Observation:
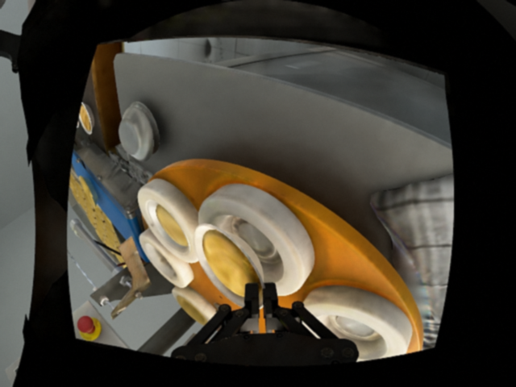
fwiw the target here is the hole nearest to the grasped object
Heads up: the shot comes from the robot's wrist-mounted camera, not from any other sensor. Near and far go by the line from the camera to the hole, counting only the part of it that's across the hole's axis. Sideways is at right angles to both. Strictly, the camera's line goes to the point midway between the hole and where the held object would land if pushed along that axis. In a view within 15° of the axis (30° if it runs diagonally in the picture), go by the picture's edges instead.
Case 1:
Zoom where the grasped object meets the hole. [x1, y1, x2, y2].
[190, 160, 330, 300]
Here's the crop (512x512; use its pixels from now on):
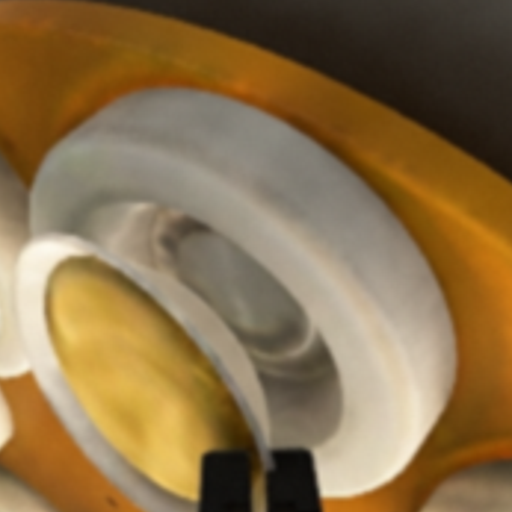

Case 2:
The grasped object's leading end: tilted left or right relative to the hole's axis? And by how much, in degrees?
Right, 8°

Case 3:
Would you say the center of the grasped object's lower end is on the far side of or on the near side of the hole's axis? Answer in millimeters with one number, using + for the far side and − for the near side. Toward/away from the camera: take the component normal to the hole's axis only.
-7

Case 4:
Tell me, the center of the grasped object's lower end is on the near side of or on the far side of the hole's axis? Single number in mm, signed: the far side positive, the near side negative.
-7

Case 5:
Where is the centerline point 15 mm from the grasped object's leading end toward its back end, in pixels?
(128, 404)

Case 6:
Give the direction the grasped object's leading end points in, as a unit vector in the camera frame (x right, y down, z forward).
[0.66, -0.39, 0.64]

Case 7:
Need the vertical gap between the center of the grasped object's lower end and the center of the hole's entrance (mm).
12 mm

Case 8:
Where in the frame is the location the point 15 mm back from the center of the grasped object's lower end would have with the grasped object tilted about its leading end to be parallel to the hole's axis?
(134, 411)

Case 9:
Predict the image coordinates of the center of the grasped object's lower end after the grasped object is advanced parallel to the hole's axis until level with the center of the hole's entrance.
(215, 328)

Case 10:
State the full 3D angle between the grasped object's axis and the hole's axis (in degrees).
8°
